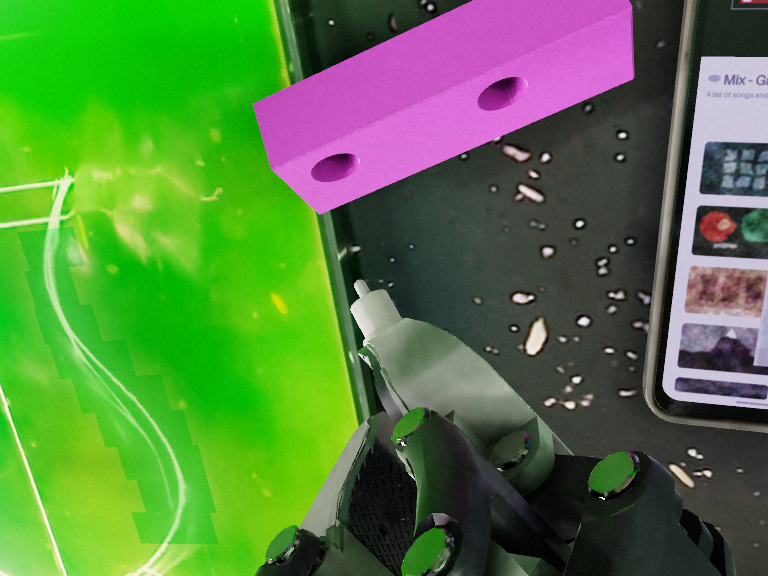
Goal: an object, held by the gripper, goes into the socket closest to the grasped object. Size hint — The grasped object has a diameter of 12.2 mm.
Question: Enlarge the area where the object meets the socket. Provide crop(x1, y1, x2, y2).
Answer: crop(160, 100, 470, 410)
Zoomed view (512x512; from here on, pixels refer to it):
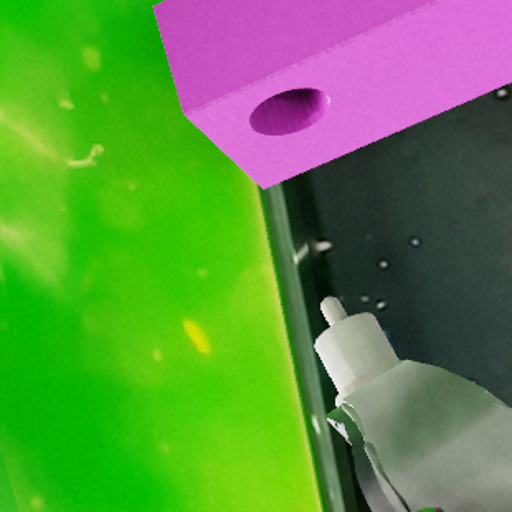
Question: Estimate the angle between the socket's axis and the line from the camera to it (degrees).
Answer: 60
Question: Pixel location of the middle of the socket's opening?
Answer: (290, 112)
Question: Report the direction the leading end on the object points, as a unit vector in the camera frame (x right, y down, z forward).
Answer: [-0.45, -0.82, 0.35]
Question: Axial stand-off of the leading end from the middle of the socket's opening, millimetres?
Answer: 32.0 mm
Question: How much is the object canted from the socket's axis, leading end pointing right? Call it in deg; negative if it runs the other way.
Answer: -10
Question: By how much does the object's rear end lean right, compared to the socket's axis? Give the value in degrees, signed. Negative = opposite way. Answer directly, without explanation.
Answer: 10
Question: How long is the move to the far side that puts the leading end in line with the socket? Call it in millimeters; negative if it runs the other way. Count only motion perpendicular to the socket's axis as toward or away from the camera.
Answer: 0.6
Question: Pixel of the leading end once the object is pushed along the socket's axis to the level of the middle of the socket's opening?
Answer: (269, 116)
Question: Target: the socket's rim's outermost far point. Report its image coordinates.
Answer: (295, 132)
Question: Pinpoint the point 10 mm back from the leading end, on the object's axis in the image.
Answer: (356, 354)
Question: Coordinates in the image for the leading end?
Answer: (326, 298)
